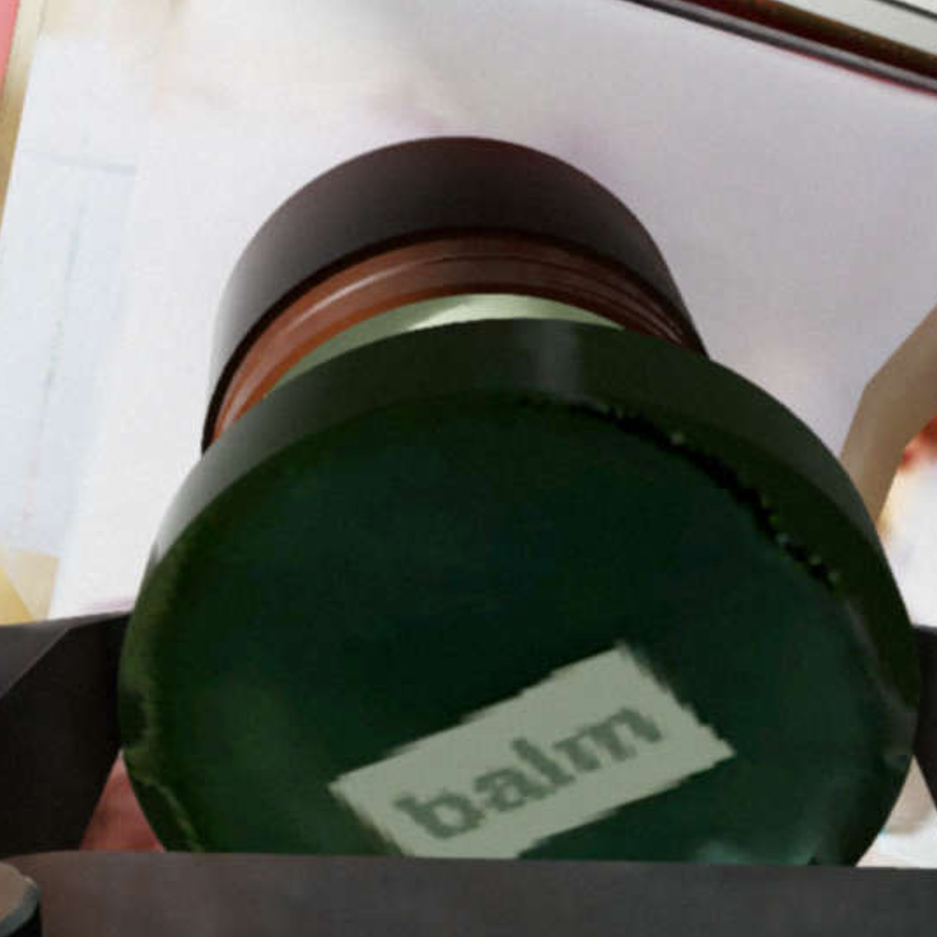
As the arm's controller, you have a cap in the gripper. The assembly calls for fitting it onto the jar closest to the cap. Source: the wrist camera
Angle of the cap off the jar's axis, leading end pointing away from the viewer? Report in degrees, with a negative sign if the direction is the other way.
+1
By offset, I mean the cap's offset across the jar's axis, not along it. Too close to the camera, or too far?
Too close.
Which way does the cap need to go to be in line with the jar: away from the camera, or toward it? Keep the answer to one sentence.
It needs to go away from the camera.
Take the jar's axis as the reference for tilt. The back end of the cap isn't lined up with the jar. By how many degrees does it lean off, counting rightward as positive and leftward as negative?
-5°
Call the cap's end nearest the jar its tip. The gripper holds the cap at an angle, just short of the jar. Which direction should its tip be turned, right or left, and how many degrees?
Left, 5 degrees
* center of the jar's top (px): [476, 527]
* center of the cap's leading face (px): [514, 652]
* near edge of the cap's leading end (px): [458, 319]
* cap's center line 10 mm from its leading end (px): [516, 711]
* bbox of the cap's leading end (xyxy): [141, 316, 889, 912]
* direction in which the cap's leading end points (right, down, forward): [0.01, -0.54, 0.84]
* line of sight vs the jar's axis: 34°
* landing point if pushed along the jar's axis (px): [477, 448]
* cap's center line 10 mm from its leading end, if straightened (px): [524, 711]
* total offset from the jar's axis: 12.5 mm
